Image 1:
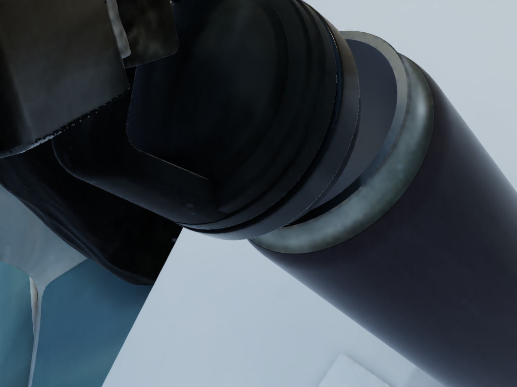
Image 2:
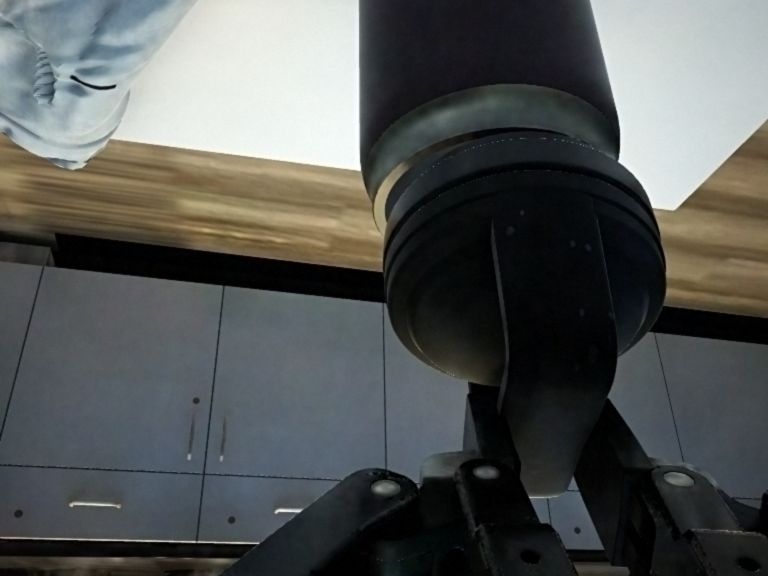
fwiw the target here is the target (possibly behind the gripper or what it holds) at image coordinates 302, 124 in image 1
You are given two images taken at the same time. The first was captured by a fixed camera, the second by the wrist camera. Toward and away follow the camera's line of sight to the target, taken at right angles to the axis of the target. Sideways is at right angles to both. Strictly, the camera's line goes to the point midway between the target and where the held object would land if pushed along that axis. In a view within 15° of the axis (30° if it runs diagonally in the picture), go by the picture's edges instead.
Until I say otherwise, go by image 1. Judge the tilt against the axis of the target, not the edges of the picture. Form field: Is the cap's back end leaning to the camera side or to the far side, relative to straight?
The back end leans 10.5° to the camera side.
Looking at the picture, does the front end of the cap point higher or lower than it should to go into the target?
higher
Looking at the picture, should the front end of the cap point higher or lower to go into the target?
lower
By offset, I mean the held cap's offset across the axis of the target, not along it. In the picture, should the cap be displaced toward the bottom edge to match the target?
No
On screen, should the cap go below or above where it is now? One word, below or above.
above
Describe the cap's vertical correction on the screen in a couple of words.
Move it up
